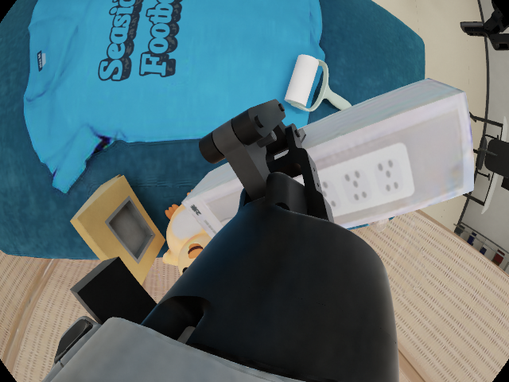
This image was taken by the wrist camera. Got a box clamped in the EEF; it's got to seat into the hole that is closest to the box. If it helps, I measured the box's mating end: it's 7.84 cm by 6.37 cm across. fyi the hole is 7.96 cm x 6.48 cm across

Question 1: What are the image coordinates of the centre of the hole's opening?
(132, 229)
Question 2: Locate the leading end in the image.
(214, 210)
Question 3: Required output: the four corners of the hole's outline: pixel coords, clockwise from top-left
(129, 199), (152, 234), (137, 259), (108, 223)
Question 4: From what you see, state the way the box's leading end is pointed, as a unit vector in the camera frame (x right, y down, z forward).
[-0.78, 0.27, 0.56]
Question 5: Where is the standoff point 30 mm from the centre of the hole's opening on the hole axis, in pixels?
(144, 226)
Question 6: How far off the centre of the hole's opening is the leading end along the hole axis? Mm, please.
Unclear at this size: roughly 144 to 182 mm. A closer look would help.
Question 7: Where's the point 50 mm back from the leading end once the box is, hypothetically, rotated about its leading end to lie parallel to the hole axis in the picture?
(253, 201)
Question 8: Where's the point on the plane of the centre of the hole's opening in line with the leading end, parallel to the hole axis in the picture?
(126, 231)
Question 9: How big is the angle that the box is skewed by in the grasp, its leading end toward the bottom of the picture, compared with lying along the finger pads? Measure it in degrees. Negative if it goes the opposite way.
-0.7
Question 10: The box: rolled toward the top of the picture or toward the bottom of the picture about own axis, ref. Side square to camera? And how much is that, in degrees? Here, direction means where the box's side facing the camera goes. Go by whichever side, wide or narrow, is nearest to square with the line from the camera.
down, 28.2°
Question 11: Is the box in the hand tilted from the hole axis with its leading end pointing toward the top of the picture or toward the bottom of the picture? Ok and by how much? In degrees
down, 3.2°
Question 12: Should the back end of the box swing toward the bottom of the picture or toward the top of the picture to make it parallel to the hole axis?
down
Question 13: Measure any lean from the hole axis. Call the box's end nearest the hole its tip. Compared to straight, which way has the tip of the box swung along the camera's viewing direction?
Away from the camera
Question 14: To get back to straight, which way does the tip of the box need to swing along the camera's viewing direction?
Toward the camera
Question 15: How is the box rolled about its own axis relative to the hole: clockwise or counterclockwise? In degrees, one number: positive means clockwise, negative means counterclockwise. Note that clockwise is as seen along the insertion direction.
0.4
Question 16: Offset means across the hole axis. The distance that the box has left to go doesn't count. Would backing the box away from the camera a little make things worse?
No
